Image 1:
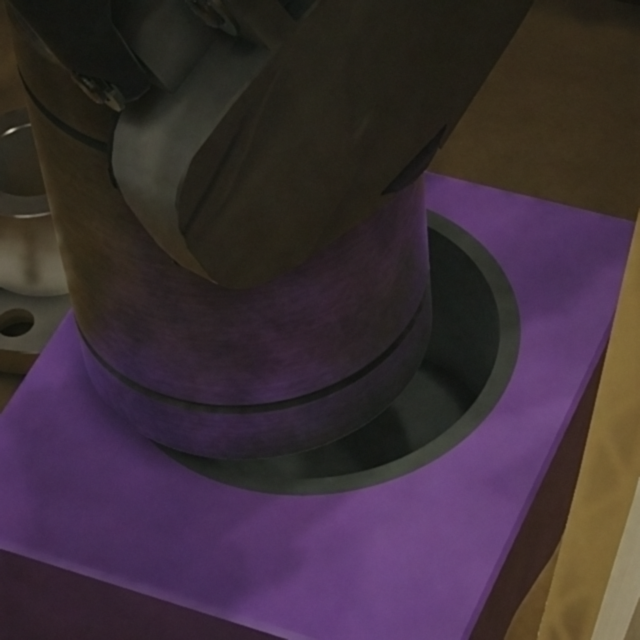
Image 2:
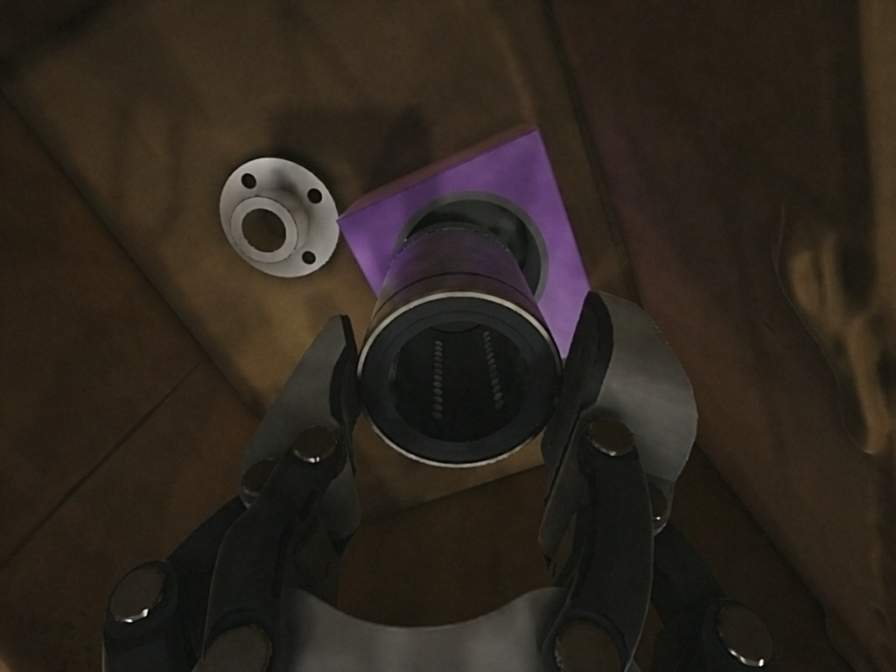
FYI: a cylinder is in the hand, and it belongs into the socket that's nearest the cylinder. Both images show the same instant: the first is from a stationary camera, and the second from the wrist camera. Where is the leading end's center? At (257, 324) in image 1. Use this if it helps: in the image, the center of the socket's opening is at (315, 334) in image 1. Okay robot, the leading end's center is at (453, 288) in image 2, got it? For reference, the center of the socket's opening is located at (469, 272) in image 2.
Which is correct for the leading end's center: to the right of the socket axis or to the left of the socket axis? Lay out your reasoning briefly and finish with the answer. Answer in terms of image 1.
Leading end at (257, 324), socket at (315, 334)
Gap along the axis ≈ 2.2 mm
Pushed straight in, it lands at (258, 334)
Its miss has a component of 56.7 px left
Scale that way ≈ 6.83 px/mm
Offset = 56.7 / 6.83 = 8.3 mm
=> Left
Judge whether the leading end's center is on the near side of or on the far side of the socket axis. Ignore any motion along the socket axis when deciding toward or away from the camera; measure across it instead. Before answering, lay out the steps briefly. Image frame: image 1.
Image 1: leading end at (257, 324), socket at (315, 334)
Image 2: leading end at (453, 288), socket at (469, 272)
Let g be the gap along the axis, d the offset away from image 1's camera, and s the offset to the right in image 1
s ≈ -8.3 mm
In image 1 it looks 2.5 mm out along the axis: 0.67 g + 0.74 d + 0.01 s = 2.5
In image 2 it looks 5.4 mm out along the axis: 0.31 g - 0.66 d - 0.68 s = 5.4
Solving: g = 2.3 mm, d = 1.4 mm
=> Far side
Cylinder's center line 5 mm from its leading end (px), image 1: (253, 301)
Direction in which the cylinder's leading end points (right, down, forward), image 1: [0.08, 0.66, 0.74]
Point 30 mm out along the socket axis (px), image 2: (473, 301)
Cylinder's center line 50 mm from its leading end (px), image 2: (457, 349)
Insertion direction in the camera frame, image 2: [0.00, -0.44, 0.90]
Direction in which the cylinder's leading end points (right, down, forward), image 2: [-0.01, -0.44, 0.90]
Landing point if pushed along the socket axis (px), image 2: (453, 286)
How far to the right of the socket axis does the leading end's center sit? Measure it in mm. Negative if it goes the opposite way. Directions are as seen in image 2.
-6.5
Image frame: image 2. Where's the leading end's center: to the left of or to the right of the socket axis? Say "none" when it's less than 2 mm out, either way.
Left
